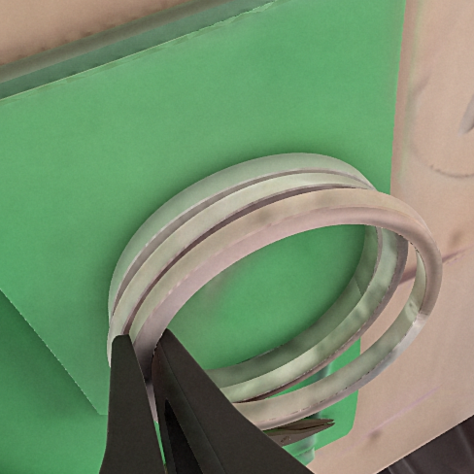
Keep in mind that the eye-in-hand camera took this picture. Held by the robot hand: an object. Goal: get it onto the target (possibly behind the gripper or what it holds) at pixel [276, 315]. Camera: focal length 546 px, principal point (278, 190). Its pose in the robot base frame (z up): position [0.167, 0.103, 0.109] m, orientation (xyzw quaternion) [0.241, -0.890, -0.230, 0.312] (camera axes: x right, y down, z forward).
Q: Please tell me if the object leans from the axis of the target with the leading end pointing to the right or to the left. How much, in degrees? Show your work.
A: Leading end at (293, 319)
10 mm back along its center line: (309, 349)
If it were straight, that would be at (311, 347)
The difference has a component of 3.3 px to the left
At about 3.98 px/mm, that's 3.3 / 3.98 = 0.8 mm
Its tail end leans asin(0.8 / 10) = 5° that way, so its leading end points to the right
Answer: Right, 5°

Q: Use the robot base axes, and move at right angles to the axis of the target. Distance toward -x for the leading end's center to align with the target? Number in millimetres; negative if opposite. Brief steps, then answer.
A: Move to the right ≈ -3.4 mm, along [-0.51, -0.86, 0.00]
Move away from the viewer ≈ -0.3 mm, along [-0.86, 0.51, 0.00]
x: -3.4 × -0.51 + -0.3 × -0.86 = 2.0 mm
Answer: -2.0

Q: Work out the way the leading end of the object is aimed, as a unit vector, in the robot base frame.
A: [-0.04, -0.07, -1.00]

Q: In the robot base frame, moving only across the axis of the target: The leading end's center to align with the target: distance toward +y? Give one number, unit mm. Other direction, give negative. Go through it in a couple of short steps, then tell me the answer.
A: Move to the right ≈ -3.4 mm, along [-0.51, -0.86, 0.00]
Move away from the viewer ≈ -0.3 mm, along [-0.86, 0.51, 0.00]
y: -3.4 × -0.86 + -0.3 × 0.51 = 2.8 mm
Answer: 2.8

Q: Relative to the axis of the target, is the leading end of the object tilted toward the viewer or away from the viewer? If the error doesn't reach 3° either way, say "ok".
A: ok

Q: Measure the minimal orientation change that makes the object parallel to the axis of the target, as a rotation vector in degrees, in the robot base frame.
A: [4, -2, 0]
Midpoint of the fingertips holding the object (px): (139, 347)
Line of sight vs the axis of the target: 56°
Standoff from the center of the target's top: 3.6 mm
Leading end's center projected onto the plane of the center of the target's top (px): (287, 309)
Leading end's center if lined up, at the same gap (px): (282, 325)
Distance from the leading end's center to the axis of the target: 3.4 mm
